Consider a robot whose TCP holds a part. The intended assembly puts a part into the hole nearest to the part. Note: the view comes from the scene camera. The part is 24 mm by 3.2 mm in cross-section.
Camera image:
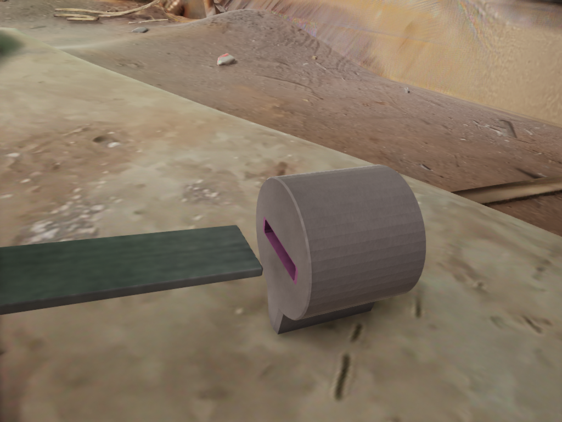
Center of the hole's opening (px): [278, 248]
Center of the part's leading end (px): [249, 248]
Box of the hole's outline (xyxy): [264, 218, 296, 281]
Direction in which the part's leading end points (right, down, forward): [0.90, -0.08, 0.42]
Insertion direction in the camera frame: [0.93, -0.13, 0.35]
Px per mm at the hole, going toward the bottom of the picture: 3.2
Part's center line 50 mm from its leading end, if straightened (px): [74, 279]
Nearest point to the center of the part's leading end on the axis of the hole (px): [250, 253]
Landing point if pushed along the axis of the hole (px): [277, 243]
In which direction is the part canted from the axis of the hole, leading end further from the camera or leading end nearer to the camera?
Further
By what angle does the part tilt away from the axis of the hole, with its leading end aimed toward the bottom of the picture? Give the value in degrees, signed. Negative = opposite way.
2.8
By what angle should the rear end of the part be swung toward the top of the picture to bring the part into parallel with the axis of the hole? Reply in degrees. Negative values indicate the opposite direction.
-2.8
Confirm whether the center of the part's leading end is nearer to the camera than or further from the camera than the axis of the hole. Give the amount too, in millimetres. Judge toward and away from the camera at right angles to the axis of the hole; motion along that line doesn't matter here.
0 mm
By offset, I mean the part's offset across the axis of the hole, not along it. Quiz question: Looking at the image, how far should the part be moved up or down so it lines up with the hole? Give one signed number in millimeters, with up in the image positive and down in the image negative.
-1 mm
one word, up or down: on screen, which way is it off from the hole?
up
